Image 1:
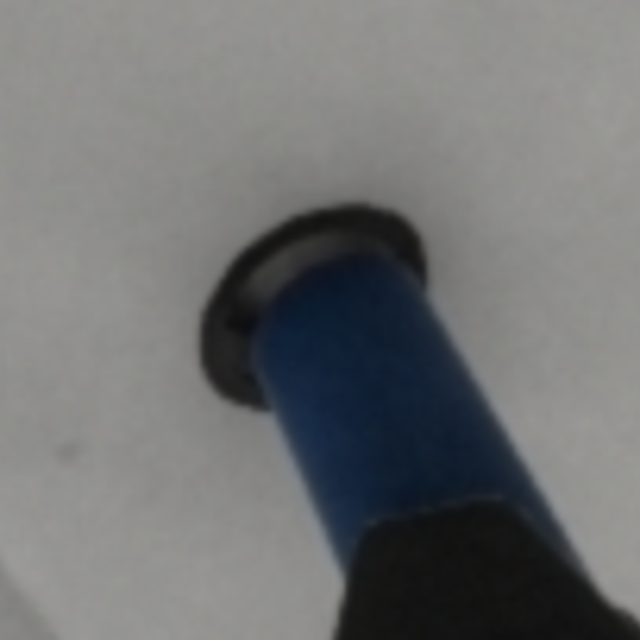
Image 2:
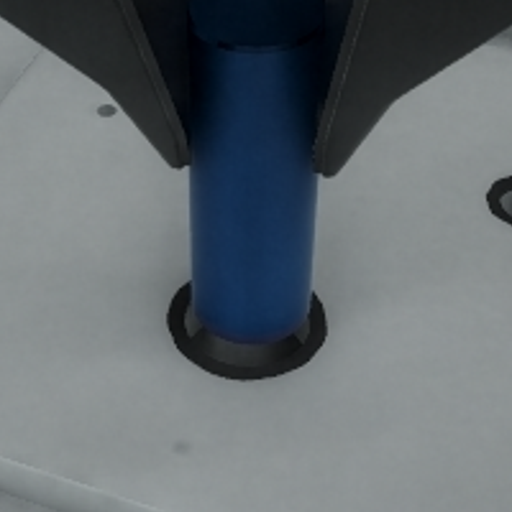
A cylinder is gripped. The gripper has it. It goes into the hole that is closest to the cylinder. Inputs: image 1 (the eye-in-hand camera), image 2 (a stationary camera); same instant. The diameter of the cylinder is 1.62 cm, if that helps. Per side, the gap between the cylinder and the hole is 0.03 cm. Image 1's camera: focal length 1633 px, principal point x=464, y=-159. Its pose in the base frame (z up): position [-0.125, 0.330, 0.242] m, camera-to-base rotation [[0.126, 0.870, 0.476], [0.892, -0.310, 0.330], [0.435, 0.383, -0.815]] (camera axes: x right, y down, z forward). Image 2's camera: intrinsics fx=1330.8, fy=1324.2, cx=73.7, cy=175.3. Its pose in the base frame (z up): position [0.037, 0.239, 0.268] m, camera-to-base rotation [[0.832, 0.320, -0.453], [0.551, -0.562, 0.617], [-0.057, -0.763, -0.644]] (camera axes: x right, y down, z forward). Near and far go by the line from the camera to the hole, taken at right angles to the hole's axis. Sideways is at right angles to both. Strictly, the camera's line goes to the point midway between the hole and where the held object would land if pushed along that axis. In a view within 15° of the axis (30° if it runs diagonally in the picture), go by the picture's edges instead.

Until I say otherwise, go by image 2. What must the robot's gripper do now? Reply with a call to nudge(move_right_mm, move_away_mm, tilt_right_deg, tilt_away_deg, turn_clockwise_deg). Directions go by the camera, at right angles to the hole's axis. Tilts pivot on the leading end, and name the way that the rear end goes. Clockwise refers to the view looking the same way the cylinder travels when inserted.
nudge(-0.4, -0.9, 1, 3, 0)
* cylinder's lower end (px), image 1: x=337, y=325
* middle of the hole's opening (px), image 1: x=317, y=312
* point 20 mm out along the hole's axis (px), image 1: x=407, y=468
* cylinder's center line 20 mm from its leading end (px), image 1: x=421, y=492
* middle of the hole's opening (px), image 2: x=247, y=320
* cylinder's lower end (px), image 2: x=250, y=302
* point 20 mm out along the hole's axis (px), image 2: x=251, y=212
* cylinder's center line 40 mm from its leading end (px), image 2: x=255, y=74
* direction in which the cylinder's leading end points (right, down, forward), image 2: [0.08, 0.73, 0.68]
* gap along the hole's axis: 2.6 mm
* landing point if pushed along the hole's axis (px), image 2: x=250, y=315
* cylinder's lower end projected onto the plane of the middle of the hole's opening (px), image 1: x=326, y=307
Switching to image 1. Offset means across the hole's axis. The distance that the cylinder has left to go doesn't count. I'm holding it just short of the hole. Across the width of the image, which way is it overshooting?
To the right.
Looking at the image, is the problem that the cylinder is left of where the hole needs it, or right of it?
It's right of it.
